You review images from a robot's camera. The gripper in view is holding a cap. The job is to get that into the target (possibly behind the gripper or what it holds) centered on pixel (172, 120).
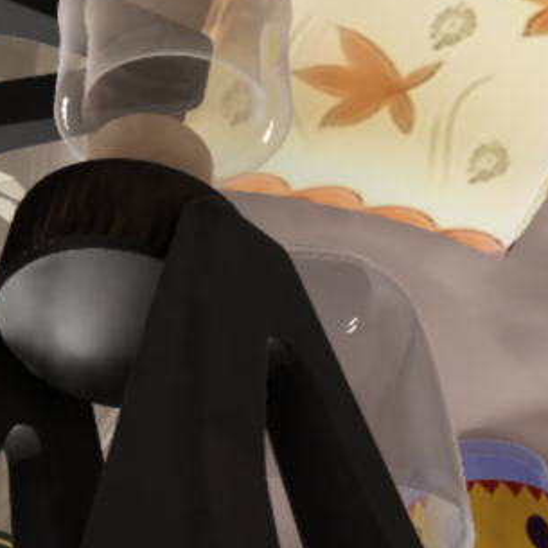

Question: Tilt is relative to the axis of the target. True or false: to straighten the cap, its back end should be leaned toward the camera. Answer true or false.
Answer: false
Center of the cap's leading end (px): (151, 156)
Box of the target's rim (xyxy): [81, 56, 264, 179]
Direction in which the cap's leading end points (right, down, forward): [0.19, -0.61, 0.77]
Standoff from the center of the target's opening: 6.2 mm
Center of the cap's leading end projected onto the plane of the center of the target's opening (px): (152, 118)
